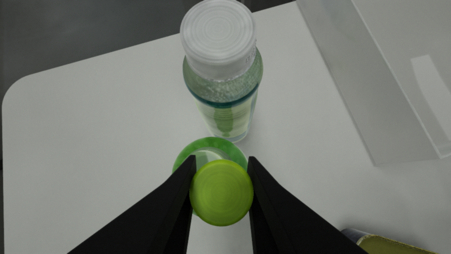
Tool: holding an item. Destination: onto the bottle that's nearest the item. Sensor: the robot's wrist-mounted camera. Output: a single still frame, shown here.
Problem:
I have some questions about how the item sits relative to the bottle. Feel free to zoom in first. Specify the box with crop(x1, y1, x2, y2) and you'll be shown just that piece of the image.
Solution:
crop(130, 80, 280, 230)
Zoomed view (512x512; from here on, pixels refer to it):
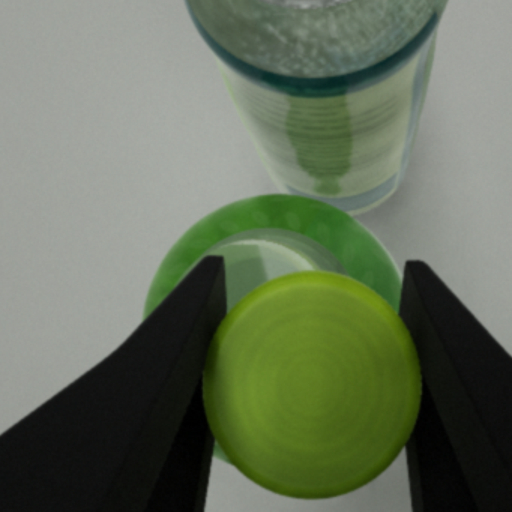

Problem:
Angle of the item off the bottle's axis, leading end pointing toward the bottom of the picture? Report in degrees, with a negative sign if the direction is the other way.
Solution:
-4.7

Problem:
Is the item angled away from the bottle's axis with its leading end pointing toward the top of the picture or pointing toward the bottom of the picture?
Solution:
up

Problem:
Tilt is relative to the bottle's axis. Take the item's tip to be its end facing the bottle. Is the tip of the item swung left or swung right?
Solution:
It's swung left.

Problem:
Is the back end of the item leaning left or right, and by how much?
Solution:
Right, 3.6°

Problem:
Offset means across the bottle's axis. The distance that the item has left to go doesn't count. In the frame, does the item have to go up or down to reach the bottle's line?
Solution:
It has to go up in the frame.
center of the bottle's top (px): (239, 320)
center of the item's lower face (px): (312, 373)
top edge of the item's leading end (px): (313, 270)
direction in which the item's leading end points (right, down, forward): [-0.01, 0.17, 0.99]
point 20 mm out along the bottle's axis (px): (216, 315)

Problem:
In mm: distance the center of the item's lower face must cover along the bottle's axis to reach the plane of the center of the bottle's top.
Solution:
Hard to tell when looking along the axis: about 6 to 20 mm. A side view would settle it.
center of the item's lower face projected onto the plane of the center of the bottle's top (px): (317, 370)
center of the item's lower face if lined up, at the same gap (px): (227, 317)
